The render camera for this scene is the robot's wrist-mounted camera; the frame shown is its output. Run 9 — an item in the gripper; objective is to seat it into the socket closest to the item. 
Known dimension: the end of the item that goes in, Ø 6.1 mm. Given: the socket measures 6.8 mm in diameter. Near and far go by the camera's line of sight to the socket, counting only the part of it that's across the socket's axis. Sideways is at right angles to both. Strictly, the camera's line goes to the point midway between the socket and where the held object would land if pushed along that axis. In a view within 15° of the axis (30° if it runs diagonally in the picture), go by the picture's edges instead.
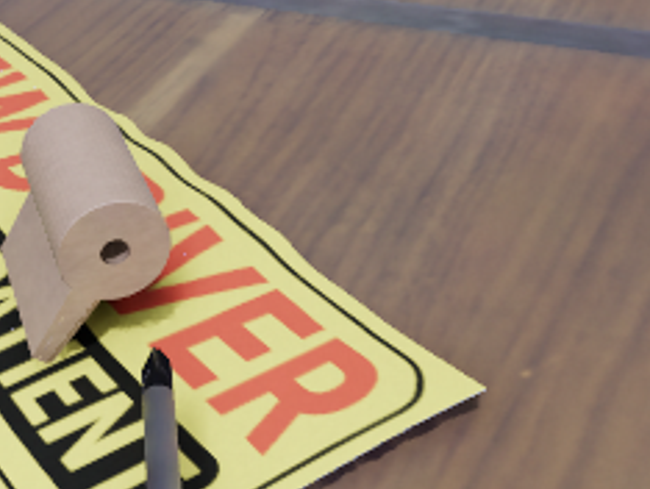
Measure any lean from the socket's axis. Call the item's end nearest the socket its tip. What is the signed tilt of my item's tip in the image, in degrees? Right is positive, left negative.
12°

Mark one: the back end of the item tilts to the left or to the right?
left

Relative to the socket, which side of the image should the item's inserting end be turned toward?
Left
